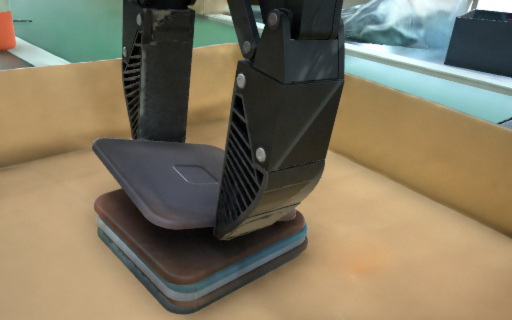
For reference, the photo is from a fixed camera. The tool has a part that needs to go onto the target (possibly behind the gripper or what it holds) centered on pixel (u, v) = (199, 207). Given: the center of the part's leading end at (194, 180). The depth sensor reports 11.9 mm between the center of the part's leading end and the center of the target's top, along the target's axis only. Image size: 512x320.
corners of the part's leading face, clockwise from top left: (85, 141), (217, 149), (303, 219), (156, 231)
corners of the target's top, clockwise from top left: (86, 196), (214, 158), (313, 217), (176, 283)
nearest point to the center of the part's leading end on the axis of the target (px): (200, 184)
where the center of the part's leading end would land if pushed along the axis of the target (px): (193, 202)
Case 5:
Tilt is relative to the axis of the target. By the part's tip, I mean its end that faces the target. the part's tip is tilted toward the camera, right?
yes
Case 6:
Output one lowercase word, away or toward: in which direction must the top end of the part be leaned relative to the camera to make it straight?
toward
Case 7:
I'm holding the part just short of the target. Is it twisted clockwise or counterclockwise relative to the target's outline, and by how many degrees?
Clockwise, 6 degrees.
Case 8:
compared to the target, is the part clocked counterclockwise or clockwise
clockwise
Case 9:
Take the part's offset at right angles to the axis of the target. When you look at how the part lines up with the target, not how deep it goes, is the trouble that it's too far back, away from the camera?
Yes
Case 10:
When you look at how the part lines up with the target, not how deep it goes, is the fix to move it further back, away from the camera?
No
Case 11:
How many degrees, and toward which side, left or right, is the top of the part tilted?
14 degrees, right
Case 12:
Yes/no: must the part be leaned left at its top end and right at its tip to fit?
yes
